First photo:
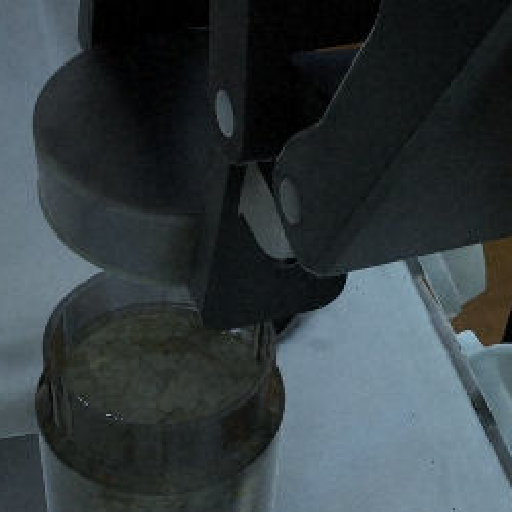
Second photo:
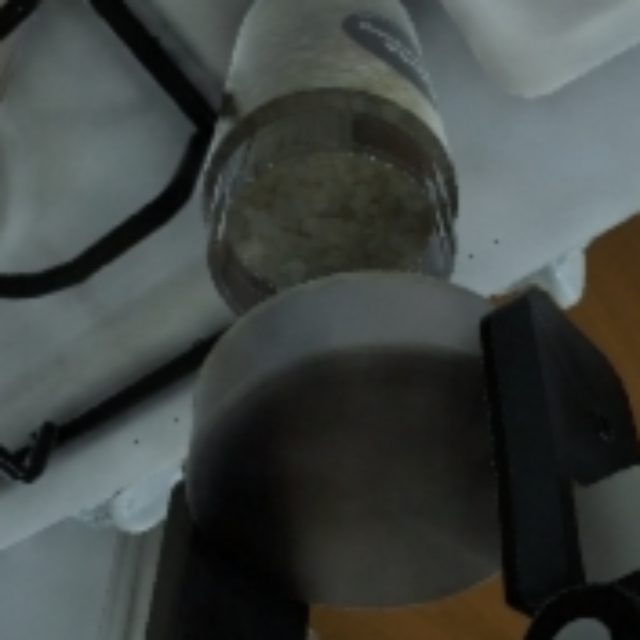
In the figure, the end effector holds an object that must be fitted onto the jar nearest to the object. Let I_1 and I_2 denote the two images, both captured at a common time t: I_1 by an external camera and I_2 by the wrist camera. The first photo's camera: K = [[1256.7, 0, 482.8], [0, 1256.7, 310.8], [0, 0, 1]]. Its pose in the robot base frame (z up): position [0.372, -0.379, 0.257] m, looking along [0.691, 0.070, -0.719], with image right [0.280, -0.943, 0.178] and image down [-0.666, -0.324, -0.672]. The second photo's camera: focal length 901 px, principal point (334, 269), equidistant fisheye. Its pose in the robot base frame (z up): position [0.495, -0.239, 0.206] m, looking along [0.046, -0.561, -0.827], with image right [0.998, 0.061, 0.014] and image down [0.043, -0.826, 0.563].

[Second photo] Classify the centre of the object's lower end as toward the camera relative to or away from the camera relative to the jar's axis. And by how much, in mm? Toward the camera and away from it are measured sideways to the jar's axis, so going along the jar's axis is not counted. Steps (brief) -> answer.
The second photo: leading end at (373, 420), jar at (331, 255)
The first photo: leading end at (195, 183), jar at (162, 340)
Let g be the gap along the axis, d the offset away from the second photo's camera, and s the offset to the right in the second photo
s ≈ 4.8 mm
In the second photo it looks 20.9 mm out along the axis: 0.55 g + 0.83 d - 0.03 s = 20.9
In the first photo it looks 23.9 mm out along the axis: 0.66 g - 0.26 d + 0.71 s = 23.9
Solving: g = 32.5 mm, d = 3.8 mm
Answer: away, 3.8 mm
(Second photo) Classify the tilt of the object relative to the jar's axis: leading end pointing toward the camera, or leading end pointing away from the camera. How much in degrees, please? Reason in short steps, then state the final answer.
If it were straight, the object would be seen about 44° from end-on
It's seen about 42° from end-on
Its back end leans 44 - 42 = 2° toward the camera, so its leading end points away from the camera
Answer: away, 2°
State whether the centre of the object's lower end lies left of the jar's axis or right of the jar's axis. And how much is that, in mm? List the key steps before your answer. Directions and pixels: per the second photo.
Leading end at (373, 420), jar at (331, 255)
Gap along the axis ≈ 32.7 mm
Pushed straight on, it lands at (363, 273)
Its miss has a component of 31.1 px right
Scale that way ≈ 6.51 px/mm
Offset = 31.1 / 6.51 = 4.8 mm
Answer: right, 4.8 mm
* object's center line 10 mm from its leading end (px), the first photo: (193, 133)
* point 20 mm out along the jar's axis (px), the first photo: (161, 257)
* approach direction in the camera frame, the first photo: [-0.18, 0.67, 0.72]
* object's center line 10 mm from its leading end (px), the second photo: (376, 476)
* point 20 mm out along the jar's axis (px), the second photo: (332, 337)
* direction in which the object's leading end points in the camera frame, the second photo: [-0.01, -0.53, 0.85]
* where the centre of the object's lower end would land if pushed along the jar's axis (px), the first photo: (192, 325)
